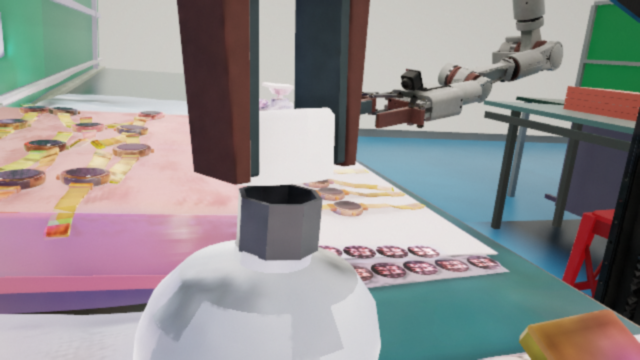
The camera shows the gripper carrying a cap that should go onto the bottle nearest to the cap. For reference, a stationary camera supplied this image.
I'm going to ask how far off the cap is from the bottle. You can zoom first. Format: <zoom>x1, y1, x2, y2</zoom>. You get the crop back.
<zoom>210, 80, 370, 240</zoom>
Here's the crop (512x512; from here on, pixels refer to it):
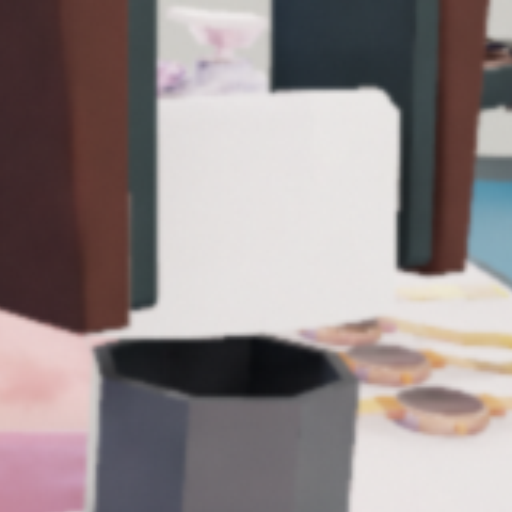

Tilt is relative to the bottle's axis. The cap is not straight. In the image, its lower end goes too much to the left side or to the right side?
right

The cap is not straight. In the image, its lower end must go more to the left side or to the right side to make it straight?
left

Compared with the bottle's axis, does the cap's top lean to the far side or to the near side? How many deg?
8° to the far side

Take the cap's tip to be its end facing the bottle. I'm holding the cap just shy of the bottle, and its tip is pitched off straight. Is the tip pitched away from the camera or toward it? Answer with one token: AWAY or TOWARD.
TOWARD

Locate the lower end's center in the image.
(235, 316)

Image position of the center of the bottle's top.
(224, 364)

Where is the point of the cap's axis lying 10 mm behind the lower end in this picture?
(227, 201)

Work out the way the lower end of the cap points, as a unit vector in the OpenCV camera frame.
[0.06, 0.99, 0.11]

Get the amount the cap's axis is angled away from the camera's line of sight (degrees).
84

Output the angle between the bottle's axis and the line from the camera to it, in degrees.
74

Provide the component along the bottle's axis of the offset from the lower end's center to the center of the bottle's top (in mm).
3.5

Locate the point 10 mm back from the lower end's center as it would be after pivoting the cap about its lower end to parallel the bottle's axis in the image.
(243, 203)

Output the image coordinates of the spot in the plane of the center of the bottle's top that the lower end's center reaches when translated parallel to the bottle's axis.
(232, 355)
